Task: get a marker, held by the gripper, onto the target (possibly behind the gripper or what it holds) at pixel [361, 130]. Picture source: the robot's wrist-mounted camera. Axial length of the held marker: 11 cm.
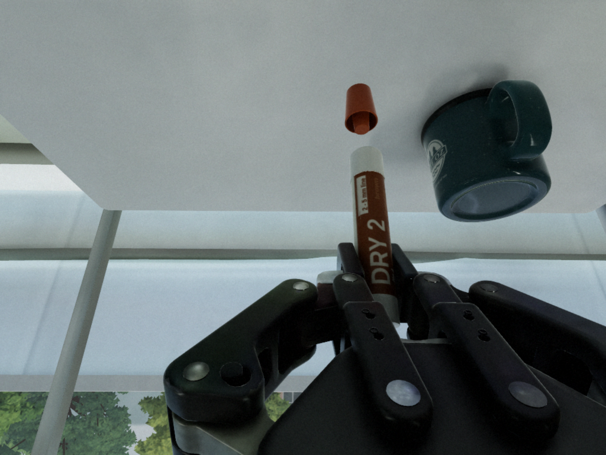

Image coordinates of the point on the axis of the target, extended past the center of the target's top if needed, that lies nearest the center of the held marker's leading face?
(364, 156)

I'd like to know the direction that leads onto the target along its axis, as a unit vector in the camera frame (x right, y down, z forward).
[0.00, -0.90, 0.43]

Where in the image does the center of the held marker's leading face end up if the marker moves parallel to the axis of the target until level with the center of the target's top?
(363, 130)

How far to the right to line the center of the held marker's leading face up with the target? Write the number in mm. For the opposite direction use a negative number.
-1

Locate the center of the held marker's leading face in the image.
(365, 156)

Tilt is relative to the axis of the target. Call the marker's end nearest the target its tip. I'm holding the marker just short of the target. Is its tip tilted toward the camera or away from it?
Away from the camera.

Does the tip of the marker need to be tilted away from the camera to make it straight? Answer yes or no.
no

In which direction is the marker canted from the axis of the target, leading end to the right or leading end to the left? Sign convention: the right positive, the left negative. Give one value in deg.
0

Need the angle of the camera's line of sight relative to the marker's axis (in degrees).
49

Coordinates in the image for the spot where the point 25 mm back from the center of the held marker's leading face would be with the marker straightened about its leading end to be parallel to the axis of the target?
(369, 196)

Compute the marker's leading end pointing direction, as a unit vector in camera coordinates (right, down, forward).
[0.03, -0.87, 0.50]

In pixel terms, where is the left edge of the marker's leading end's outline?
(349, 158)
